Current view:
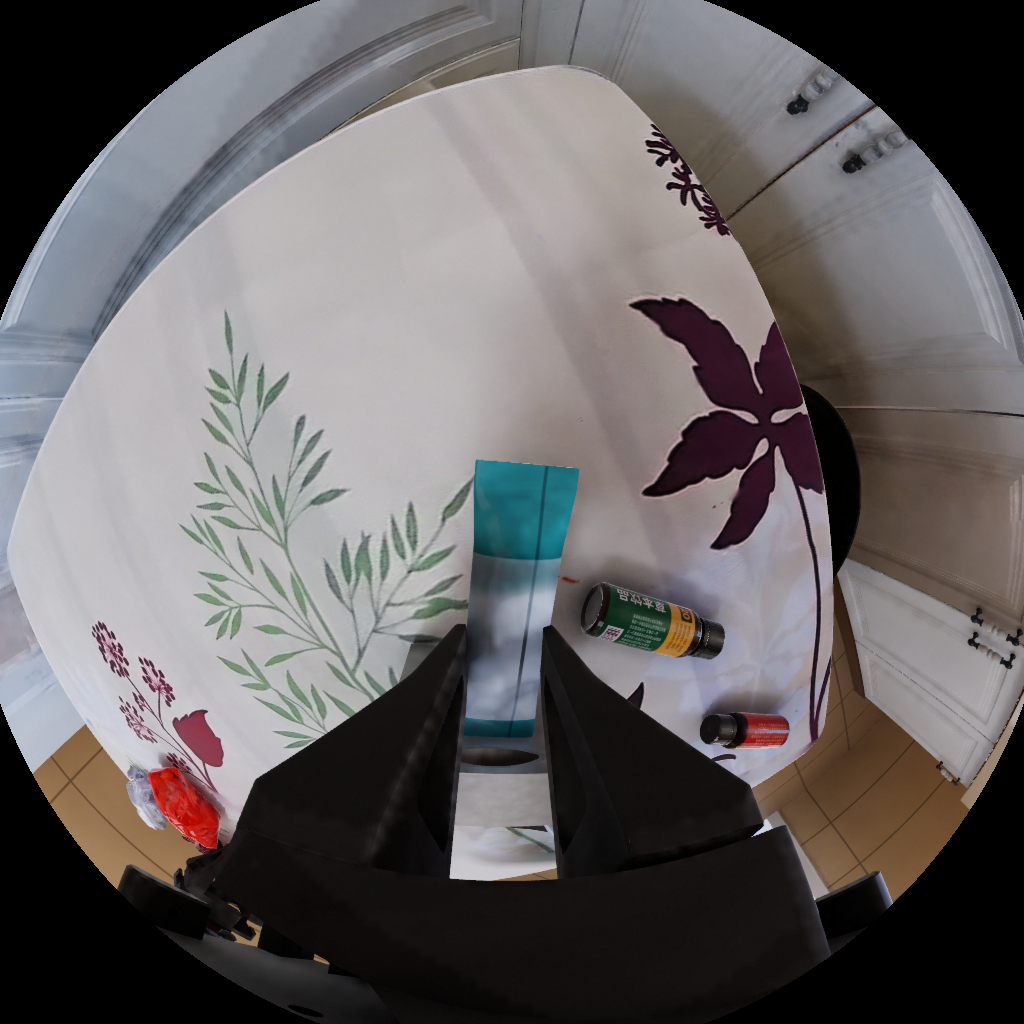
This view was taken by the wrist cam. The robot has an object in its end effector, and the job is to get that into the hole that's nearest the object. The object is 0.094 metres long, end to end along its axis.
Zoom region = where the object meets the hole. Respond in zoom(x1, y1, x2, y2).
zoom(310, 490, 690, 870)
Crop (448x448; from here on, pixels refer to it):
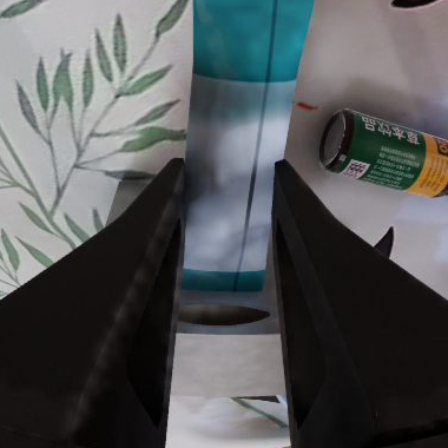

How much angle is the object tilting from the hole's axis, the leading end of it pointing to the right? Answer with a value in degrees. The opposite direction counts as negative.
-1

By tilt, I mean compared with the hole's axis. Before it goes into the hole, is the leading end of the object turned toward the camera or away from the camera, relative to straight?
away

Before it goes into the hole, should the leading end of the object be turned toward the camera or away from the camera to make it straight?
toward

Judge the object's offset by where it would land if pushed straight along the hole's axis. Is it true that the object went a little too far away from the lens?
Yes
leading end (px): (218, 290)
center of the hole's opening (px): (216, 314)
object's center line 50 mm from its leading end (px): (236, 154)
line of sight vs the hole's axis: 41 deg
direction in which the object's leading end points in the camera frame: [-0.10, 0.96, 0.27]
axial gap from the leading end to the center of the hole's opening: 1 mm
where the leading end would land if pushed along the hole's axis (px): (218, 292)
